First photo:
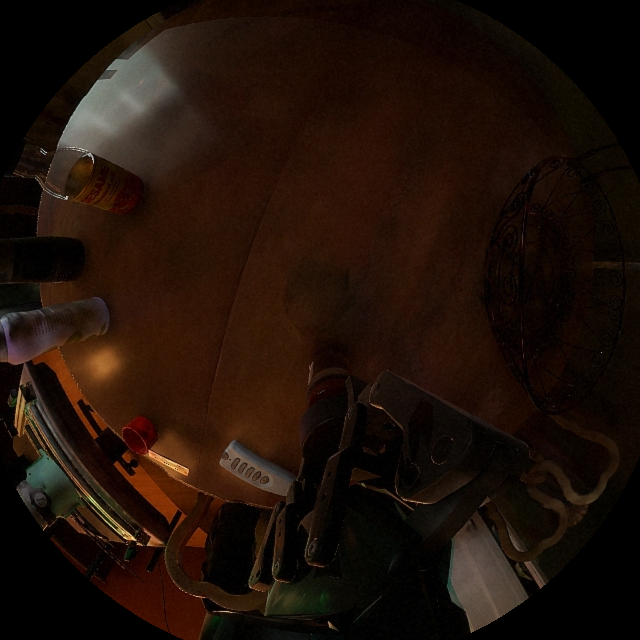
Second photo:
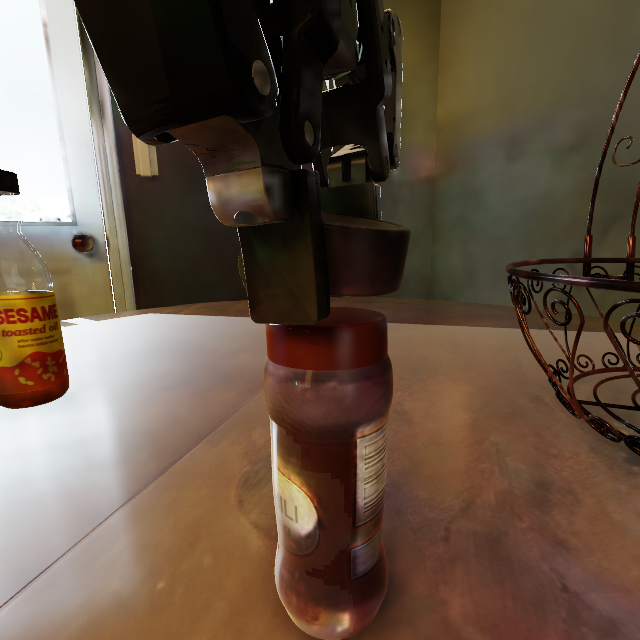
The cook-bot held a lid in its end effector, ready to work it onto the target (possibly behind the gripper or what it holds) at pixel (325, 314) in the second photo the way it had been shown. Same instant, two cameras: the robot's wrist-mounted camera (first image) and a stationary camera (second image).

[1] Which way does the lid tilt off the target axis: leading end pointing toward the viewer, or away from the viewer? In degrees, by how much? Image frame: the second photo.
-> away, 9°
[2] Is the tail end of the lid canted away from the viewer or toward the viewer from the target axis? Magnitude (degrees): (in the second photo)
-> toward, 9°
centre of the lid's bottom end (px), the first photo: (339, 424)
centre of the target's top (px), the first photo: (337, 413)
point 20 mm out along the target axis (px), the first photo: (340, 431)
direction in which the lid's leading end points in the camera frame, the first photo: [-0.14, -0.32, 0.94]
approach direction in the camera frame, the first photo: [-0.02, -0.16, 0.99]
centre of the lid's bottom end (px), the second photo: (325, 275)
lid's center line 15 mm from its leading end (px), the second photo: (330, 229)
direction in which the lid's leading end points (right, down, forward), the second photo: [-0.11, 0.93, 0.34]
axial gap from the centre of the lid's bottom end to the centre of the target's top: 13.2 mm
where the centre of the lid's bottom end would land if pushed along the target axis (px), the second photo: (325, 314)
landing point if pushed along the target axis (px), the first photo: (337, 413)
